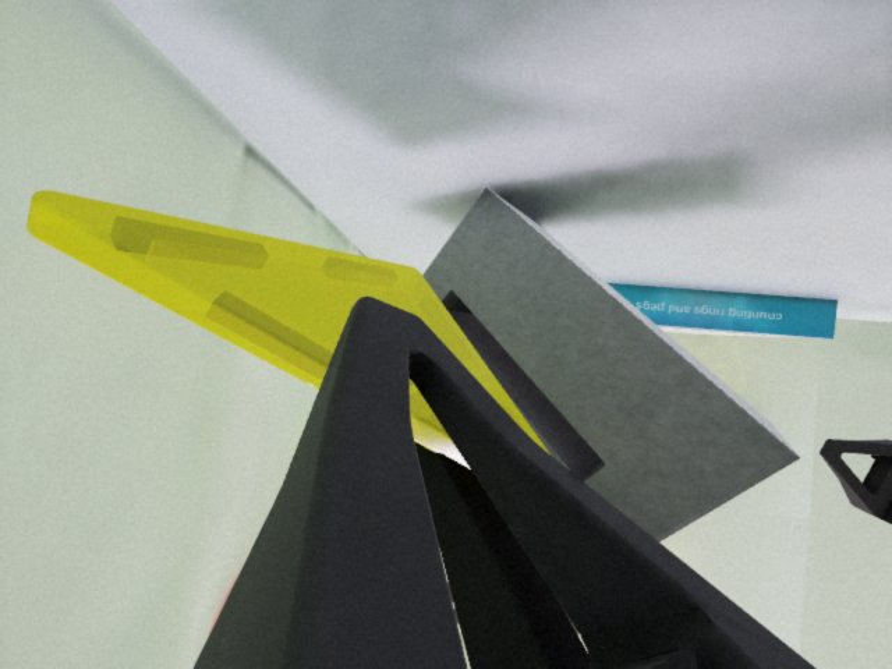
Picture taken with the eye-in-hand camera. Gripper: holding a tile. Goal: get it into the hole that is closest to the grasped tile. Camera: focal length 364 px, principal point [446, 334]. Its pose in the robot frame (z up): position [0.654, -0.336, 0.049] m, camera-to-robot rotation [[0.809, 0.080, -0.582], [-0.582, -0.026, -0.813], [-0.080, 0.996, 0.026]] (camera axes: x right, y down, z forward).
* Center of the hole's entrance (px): [508, 374]
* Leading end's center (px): [484, 377]
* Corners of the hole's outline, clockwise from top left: [451, 288], [606, 464], [581, 483], [436, 308]
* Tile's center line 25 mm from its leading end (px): [423, 393]
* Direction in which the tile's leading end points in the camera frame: [0.55, -0.02, 0.83]
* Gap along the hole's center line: 30.3 mm
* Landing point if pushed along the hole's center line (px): [531, 371]
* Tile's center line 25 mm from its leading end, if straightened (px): [419, 387]

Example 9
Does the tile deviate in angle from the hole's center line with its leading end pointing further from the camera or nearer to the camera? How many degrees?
2 degrees further

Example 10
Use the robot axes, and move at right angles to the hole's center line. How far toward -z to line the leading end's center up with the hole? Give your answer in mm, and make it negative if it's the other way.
-2.3

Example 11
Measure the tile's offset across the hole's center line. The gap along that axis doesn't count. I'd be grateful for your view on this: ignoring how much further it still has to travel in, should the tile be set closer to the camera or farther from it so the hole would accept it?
farther

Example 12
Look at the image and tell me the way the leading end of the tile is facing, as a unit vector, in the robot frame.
[-0.04, -1.00, -0.04]

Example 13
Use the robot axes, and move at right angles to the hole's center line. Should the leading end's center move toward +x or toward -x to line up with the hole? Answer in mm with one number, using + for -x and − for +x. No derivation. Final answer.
7.8

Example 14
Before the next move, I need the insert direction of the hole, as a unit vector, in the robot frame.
[0.00, -1.00, 0.00]

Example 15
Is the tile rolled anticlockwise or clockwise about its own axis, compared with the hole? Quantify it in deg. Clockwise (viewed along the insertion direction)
6 degrees clockwise

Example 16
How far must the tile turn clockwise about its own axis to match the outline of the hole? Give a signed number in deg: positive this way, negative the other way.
-6

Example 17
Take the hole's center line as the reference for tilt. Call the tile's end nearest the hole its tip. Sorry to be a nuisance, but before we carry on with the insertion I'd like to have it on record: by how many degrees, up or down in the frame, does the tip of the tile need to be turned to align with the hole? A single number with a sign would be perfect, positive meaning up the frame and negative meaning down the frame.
-3°

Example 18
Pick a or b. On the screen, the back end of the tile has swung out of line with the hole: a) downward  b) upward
a
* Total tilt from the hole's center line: 3 degrees
